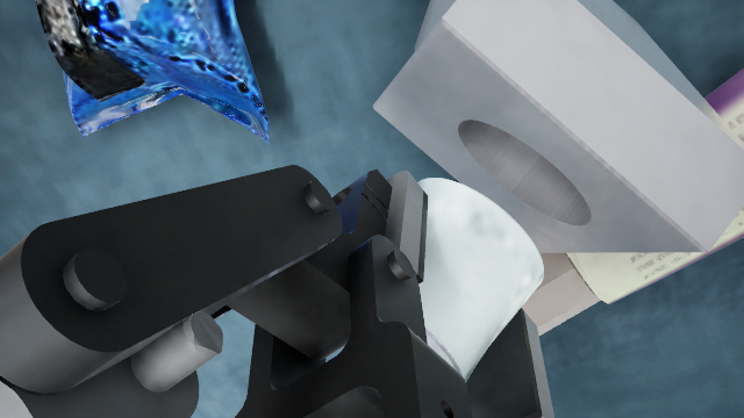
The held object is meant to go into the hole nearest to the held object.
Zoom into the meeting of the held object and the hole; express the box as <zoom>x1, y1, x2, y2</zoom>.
<zoom>280, 78, 620, 418</zoom>
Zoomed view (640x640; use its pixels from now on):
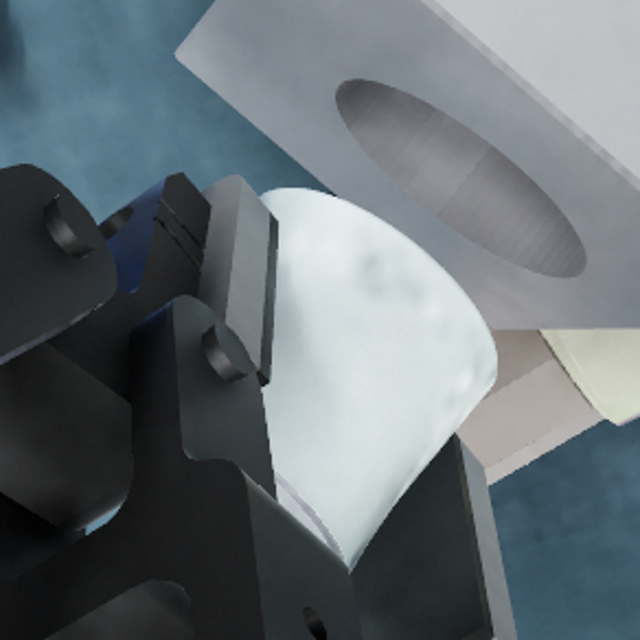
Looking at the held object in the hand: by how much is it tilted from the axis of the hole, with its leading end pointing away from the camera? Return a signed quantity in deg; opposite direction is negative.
+14
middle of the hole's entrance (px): [456, 181]
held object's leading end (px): [371, 293]
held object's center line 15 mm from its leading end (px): [295, 387]
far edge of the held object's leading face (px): [334, 338]
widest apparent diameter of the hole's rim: 307 px
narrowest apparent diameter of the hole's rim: 90 px
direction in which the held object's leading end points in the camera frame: [0.62, -0.69, 0.37]
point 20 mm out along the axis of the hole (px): [352, 311]
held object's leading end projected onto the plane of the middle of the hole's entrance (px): [459, 182]
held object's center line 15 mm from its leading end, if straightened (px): [291, 393]
